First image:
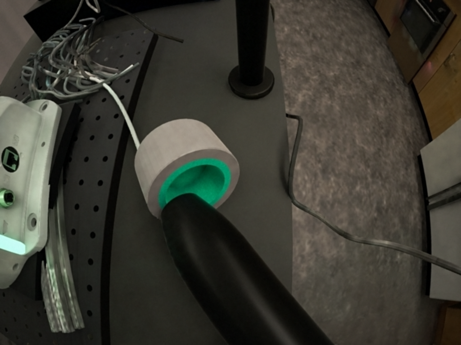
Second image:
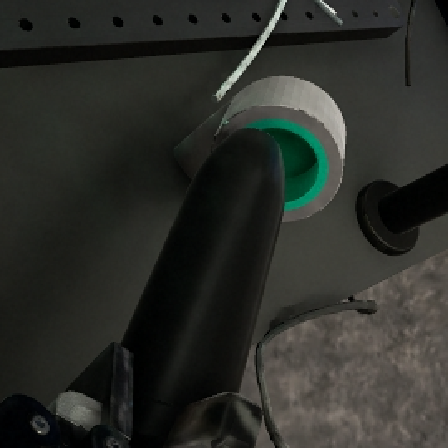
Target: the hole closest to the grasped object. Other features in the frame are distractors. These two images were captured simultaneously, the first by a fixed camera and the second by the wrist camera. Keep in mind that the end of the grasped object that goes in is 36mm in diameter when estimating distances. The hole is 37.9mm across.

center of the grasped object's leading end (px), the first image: (178,206)
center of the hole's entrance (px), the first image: (196,190)
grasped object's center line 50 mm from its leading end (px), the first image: (228,279)
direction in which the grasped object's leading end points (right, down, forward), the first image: [-0.58, -0.67, 0.47]
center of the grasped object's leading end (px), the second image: (253,149)
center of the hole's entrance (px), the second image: (275,166)
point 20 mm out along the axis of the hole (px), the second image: (269,189)
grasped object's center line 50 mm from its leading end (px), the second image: (226,228)
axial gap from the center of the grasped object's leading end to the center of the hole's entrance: 4.0 mm
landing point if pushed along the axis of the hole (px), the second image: (254,145)
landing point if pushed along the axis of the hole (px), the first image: (176,201)
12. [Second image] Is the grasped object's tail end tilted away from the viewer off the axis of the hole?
yes
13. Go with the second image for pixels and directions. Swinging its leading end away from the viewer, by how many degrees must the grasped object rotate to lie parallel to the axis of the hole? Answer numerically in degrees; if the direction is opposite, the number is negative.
10
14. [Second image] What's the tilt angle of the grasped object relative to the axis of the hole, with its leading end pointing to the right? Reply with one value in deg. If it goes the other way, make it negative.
1
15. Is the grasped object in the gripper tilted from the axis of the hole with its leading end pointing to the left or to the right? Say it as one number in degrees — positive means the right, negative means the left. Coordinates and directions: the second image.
1
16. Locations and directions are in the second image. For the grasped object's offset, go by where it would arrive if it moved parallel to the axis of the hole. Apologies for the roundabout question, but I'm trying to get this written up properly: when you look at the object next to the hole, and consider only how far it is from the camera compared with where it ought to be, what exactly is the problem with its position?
It's too close to the camera
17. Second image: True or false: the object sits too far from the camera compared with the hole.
False
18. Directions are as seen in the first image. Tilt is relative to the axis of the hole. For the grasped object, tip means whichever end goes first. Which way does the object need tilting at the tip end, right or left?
Right
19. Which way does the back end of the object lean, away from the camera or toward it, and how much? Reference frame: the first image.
Away from the camera, 9 degrees.
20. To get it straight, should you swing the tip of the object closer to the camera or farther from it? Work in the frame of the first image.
farther
